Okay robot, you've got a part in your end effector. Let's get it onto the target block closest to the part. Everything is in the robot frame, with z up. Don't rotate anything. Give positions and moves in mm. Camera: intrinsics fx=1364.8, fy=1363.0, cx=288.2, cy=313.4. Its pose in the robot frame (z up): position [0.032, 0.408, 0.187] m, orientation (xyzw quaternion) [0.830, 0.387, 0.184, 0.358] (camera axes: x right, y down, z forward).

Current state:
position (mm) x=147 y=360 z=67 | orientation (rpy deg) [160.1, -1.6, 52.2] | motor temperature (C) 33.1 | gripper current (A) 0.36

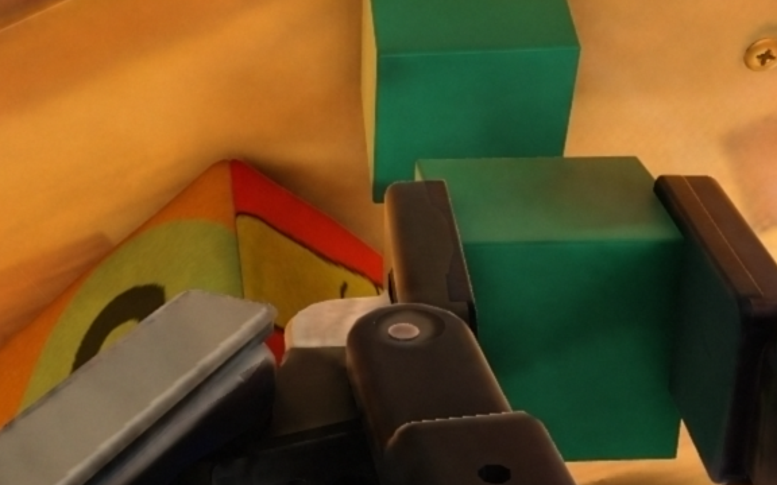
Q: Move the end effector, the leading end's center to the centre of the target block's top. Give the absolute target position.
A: x=146 y=357 z=39

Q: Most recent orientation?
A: [160.1, -1.6, 52.2]

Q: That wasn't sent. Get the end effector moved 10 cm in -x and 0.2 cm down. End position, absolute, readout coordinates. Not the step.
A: x=47 y=360 z=65
